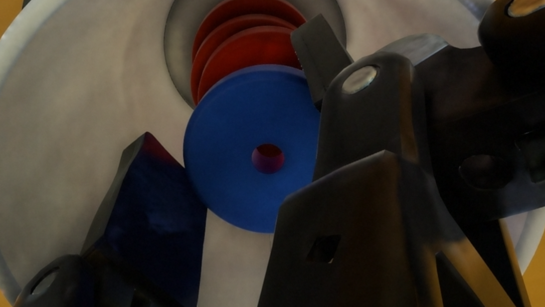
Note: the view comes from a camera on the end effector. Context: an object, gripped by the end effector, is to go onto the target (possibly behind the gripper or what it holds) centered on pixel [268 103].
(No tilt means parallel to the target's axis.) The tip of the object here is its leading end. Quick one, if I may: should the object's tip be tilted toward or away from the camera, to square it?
Toward
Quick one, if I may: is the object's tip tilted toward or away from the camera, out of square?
Away
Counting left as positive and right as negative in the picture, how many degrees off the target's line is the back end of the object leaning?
4.7°
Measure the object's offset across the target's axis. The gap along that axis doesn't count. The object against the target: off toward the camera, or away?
away
